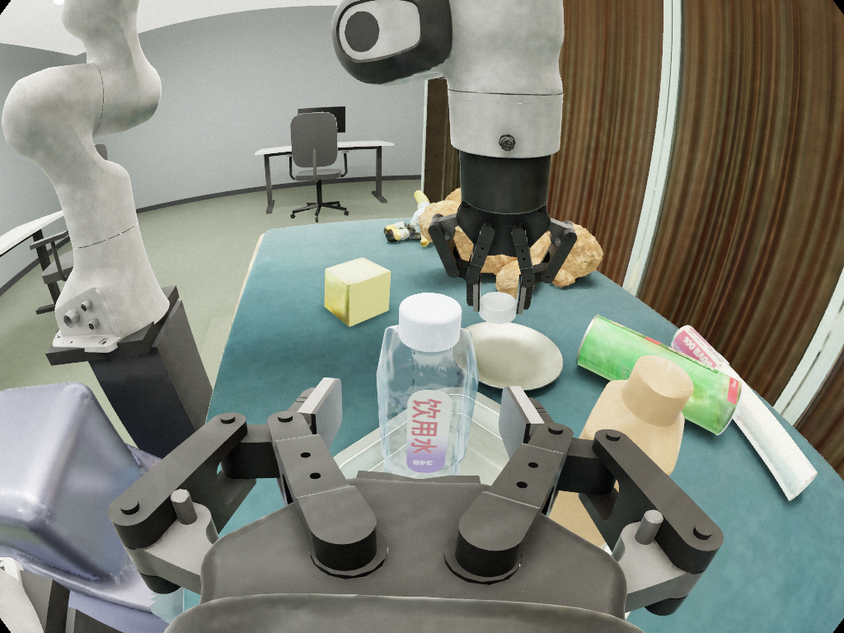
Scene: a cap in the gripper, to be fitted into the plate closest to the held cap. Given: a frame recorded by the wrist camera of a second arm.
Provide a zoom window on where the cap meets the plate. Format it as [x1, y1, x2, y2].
[330, 200, 620, 490]
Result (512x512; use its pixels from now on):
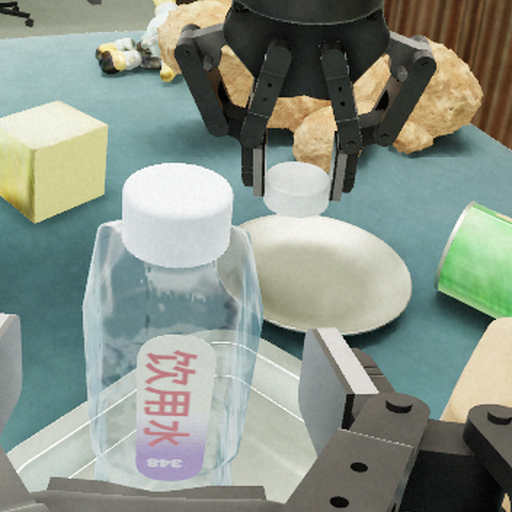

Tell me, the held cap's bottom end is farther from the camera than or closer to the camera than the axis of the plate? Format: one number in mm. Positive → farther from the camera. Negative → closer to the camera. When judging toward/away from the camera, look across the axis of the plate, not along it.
-10.7

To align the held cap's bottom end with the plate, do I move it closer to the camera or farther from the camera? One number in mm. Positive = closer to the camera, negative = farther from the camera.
-10.7

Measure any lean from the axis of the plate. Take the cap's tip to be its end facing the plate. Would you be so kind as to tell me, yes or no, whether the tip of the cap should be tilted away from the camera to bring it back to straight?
No

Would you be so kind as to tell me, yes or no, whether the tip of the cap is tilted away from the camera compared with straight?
Yes

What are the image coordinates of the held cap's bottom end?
(295, 200)

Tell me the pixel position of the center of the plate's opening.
(315, 266)

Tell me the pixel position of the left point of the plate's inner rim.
(220, 248)

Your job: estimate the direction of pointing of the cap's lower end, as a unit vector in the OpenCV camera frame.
[0.03, 0.84, 0.54]

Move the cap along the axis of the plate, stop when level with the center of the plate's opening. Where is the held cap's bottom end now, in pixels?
(284, 269)
